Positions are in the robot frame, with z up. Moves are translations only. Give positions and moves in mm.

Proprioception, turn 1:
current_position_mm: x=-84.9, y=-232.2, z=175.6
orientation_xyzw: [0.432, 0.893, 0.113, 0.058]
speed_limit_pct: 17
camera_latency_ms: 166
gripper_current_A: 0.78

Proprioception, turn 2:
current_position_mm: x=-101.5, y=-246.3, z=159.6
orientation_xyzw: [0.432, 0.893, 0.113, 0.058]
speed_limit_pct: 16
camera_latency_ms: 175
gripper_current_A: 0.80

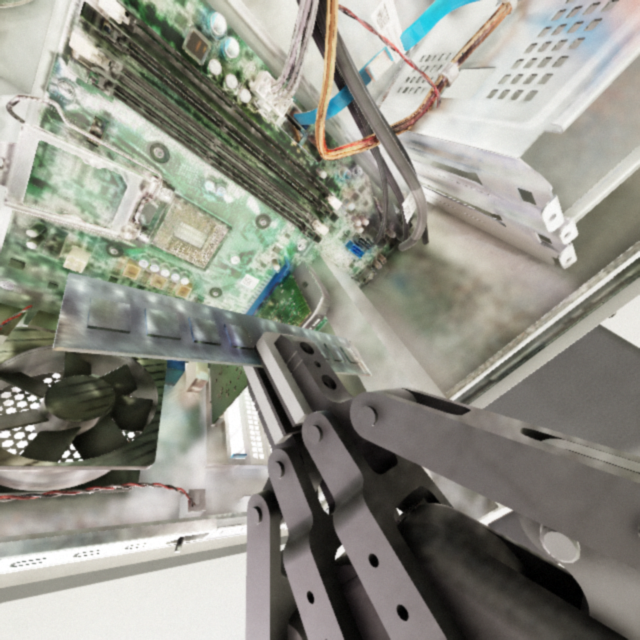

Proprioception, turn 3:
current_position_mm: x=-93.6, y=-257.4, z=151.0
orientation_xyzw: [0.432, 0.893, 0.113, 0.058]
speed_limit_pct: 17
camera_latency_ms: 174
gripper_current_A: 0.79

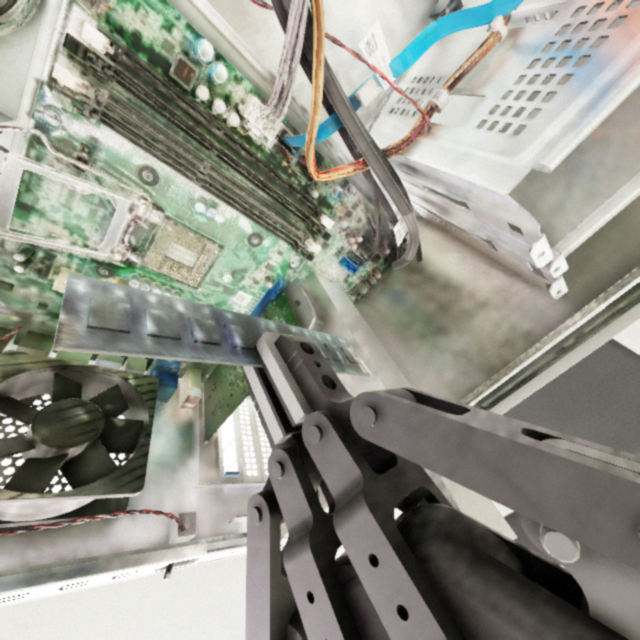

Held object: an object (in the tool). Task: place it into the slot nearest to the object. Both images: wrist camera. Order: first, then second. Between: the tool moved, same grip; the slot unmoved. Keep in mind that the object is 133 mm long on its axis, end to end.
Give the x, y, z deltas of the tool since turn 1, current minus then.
x=-8.7, y=-25.2, z=-24.6
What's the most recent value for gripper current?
0.79 A
